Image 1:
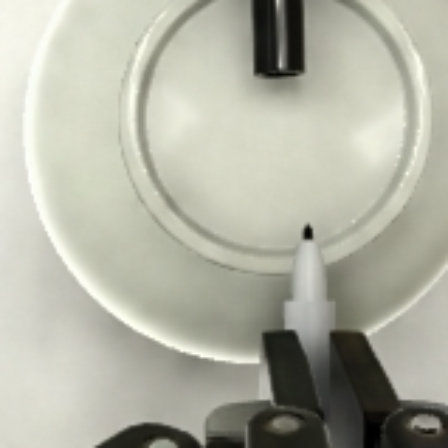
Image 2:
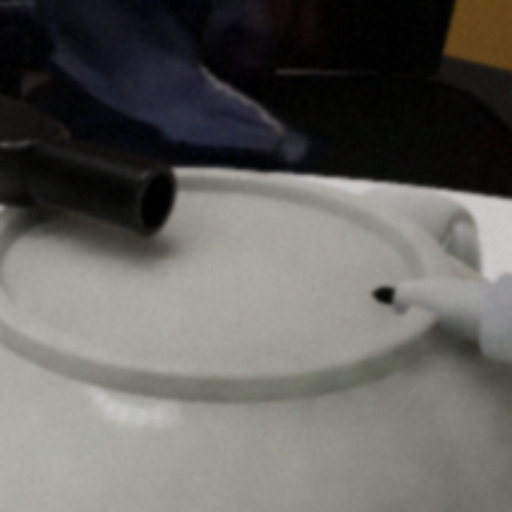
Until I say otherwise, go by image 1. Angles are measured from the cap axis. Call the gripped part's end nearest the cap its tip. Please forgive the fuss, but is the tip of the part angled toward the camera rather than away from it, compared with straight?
No
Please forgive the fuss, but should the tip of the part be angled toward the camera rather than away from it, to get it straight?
Yes
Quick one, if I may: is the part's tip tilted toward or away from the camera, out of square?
Away
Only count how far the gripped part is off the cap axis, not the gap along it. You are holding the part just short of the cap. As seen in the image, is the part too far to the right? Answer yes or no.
Yes
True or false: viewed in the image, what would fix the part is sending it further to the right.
False
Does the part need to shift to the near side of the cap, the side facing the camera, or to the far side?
near
